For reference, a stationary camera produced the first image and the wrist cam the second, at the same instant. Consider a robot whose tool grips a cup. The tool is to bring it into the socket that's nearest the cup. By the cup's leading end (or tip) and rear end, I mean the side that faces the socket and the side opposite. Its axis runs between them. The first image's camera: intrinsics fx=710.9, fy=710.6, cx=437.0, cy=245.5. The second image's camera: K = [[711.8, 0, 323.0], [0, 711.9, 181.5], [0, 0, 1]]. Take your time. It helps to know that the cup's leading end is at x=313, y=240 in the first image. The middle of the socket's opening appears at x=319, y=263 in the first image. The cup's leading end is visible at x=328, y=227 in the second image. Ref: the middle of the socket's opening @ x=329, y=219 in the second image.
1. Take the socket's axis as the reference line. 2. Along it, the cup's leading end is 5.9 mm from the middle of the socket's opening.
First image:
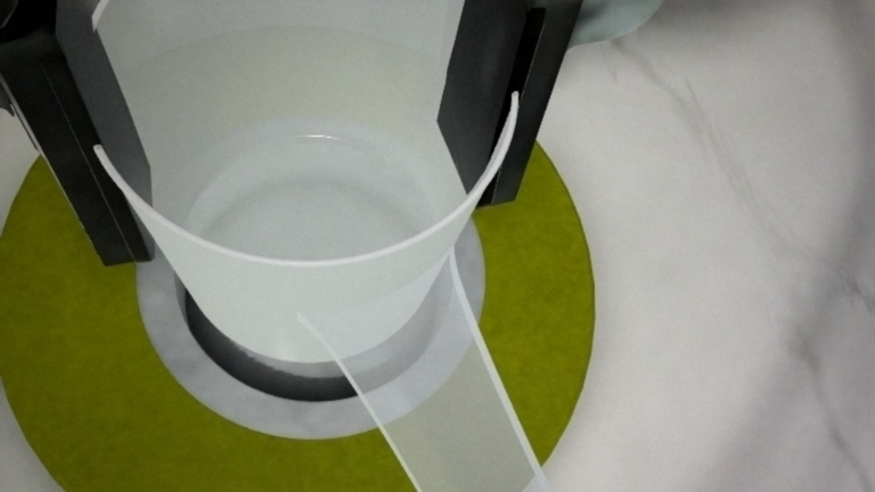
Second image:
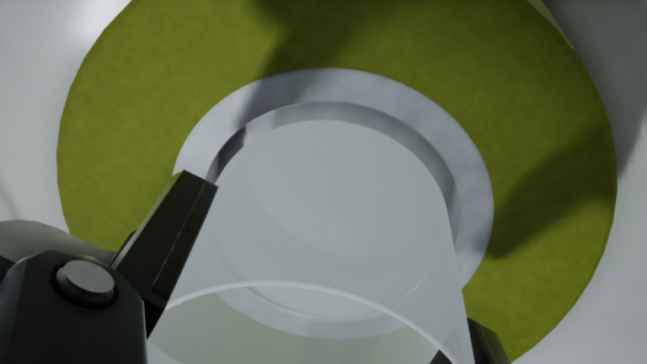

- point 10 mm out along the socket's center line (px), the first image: x=322, y=241
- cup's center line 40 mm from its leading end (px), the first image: x=310, y=109
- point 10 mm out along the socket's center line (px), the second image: x=325, y=250
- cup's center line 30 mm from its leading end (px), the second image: x=308, y=337
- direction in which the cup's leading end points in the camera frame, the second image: [0.10, -0.47, 0.87]
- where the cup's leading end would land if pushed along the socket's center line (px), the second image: x=330, y=209
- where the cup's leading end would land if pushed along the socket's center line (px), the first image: x=311, y=253

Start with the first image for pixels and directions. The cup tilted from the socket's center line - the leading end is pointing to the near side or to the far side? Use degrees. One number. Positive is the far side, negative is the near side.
-1

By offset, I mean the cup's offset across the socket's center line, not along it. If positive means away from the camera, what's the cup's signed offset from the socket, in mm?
+1.7 mm
